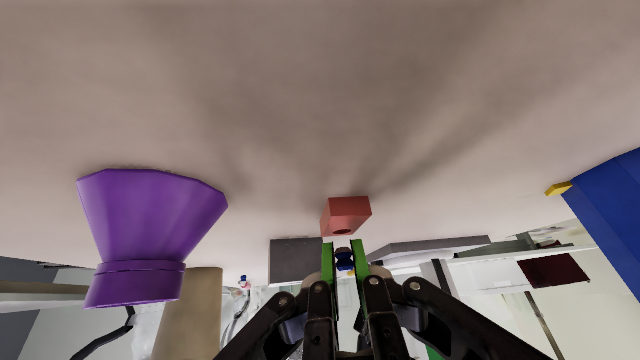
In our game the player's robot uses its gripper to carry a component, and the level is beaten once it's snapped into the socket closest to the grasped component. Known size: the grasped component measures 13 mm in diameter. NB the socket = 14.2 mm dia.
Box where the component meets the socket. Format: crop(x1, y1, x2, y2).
crop(300, 180, 400, 280)
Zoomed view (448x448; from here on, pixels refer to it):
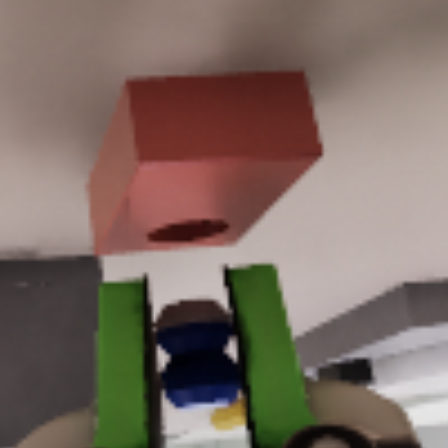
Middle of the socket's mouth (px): (187, 232)
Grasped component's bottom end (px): (189, 304)
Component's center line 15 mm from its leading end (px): (204, 399)
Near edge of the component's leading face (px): (188, 298)
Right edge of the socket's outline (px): (229, 226)
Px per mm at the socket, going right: 5.9
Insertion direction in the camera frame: [-0.11, -0.87, 0.48]
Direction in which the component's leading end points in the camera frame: [-0.11, -0.87, 0.48]
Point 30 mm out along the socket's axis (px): (218, 424)
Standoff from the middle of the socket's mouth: 1.1 cm
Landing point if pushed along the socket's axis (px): (180, 241)
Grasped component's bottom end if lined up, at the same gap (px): (197, 296)
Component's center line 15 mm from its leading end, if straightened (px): (204, 399)

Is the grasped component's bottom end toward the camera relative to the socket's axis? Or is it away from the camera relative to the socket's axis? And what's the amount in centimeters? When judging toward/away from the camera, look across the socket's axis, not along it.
Hard to tell from this view: probably between 0.2 cm away and 1.5 cm away. A closer look or another angle would help.

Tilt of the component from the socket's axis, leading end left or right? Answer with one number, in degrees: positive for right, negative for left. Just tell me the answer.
0
